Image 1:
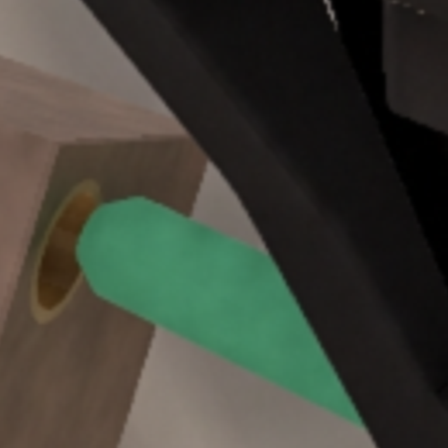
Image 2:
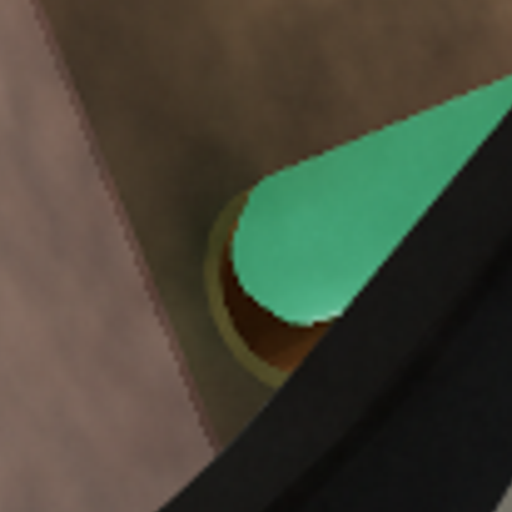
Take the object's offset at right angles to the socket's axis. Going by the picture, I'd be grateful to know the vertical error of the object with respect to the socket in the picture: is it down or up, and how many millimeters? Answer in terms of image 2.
Up, 2 mm
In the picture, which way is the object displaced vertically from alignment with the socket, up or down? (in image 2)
Up
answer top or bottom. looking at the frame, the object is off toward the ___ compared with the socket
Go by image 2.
top
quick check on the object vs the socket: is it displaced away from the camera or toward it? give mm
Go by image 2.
toward the camera, 2 mm
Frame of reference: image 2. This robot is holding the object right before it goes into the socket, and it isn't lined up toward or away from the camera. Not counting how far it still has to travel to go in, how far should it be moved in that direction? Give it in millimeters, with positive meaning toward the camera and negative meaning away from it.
-2 mm
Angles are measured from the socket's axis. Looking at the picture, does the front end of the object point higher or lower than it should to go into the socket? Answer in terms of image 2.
higher
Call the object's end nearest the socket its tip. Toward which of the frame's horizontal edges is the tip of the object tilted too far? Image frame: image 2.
Toward the top edge
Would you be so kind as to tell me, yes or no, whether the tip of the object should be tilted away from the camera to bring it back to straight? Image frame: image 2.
Yes
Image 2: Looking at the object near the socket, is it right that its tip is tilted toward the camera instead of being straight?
Yes
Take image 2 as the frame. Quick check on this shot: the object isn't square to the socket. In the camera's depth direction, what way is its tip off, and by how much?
Toward the camera, 4°
